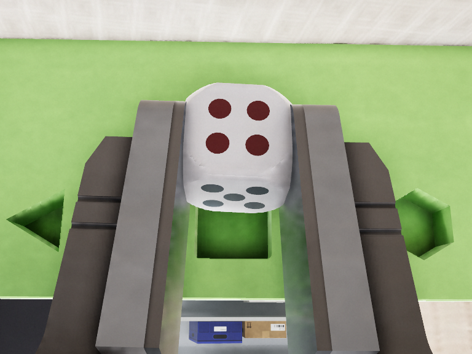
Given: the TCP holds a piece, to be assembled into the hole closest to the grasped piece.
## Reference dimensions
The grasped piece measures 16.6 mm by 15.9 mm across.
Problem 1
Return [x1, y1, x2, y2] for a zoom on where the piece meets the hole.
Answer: [130, 110, 340, 320]
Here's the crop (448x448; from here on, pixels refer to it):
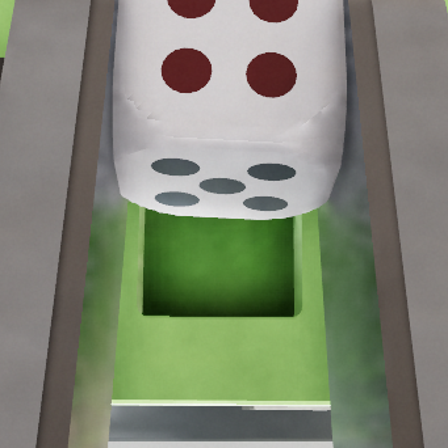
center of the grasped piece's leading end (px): (224, 131)
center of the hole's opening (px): (220, 237)
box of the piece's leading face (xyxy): [121, 45, 323, 223]
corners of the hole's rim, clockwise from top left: (140, 161), (300, 162), (302, 317), (136, 316)
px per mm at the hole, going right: 9.5
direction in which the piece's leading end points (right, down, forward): [-0.03, 0.38, 0.92]

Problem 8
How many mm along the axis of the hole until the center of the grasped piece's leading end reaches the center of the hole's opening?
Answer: Can't tell exactly from nearly end-on: probably 15 to 27 mm. A look from the side would help.
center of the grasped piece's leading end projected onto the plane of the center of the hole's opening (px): (219, 193)
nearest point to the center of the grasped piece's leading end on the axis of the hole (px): (225, 187)

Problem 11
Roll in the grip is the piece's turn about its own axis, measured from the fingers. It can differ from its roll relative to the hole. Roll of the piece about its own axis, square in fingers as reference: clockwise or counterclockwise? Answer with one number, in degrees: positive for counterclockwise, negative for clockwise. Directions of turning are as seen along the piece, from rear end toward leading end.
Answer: -2

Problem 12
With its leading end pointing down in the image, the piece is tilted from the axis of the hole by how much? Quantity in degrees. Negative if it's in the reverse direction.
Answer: +8

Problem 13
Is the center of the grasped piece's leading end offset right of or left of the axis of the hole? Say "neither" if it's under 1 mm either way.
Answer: neither

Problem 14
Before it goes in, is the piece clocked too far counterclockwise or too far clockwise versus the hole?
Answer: clockwise

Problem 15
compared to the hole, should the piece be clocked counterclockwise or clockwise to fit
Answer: counterclockwise

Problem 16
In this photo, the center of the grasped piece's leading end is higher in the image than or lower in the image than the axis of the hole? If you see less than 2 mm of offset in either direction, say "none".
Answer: higher

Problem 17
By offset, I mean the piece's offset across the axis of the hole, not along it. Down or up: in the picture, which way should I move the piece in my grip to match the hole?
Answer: down
